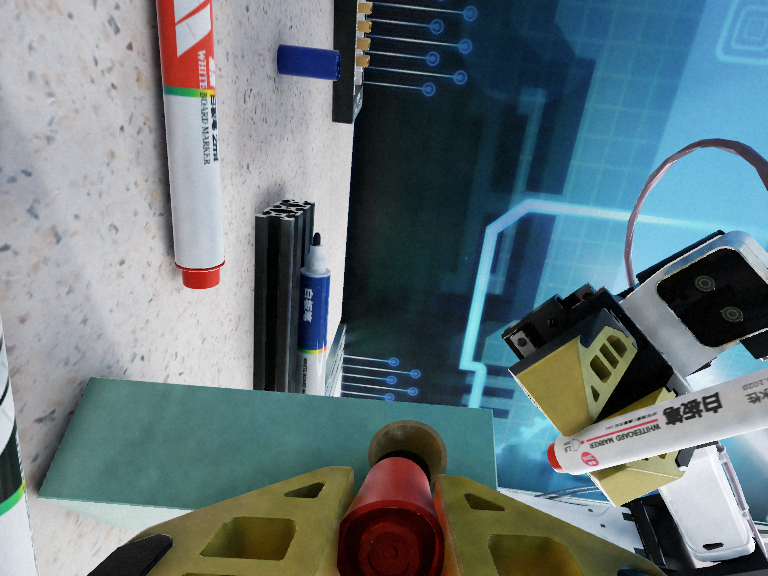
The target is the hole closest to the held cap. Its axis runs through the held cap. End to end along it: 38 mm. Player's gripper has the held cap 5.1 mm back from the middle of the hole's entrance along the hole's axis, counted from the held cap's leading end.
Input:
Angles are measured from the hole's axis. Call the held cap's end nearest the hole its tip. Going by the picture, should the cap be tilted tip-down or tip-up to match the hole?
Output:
tip-down
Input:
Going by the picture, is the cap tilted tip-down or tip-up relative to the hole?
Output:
tip-up
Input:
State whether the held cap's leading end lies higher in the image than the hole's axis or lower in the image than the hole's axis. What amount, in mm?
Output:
8.9 mm lower
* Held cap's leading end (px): (396, 490)
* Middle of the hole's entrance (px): (408, 457)
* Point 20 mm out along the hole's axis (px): (415, 432)
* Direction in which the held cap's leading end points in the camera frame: [0.05, 0.15, 0.99]
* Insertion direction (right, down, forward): [-0.04, 0.57, 0.82]
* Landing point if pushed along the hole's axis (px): (395, 495)
